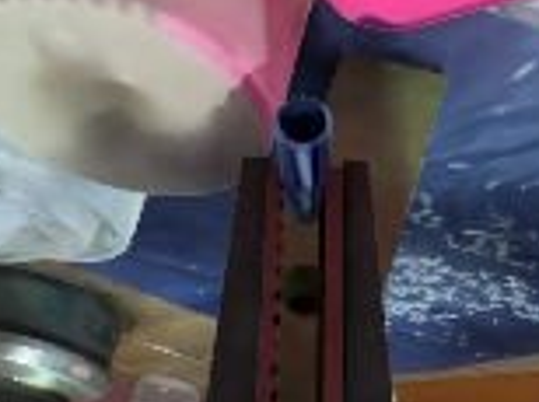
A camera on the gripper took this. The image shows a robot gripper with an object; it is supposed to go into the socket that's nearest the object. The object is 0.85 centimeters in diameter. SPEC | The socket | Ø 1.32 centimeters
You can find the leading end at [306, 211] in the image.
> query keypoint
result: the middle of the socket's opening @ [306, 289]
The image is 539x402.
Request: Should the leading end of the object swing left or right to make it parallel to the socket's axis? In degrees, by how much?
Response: Left, 1°
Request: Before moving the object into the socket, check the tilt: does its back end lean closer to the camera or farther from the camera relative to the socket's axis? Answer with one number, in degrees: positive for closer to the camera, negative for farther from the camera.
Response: 8
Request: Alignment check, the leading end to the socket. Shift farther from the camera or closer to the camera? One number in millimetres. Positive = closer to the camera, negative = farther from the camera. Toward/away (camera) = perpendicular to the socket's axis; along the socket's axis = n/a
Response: 4
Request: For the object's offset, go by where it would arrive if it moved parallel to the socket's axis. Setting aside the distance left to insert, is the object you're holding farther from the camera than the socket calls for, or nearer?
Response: Farther
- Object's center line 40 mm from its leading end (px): [302, 121]
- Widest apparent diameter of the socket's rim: 56 px
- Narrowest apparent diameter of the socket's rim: 51 px
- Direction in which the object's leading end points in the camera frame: [0.09, 0.33, 0.94]
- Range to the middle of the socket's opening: 16.9 cm
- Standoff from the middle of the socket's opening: 32 mm
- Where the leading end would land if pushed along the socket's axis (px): [304, 272]
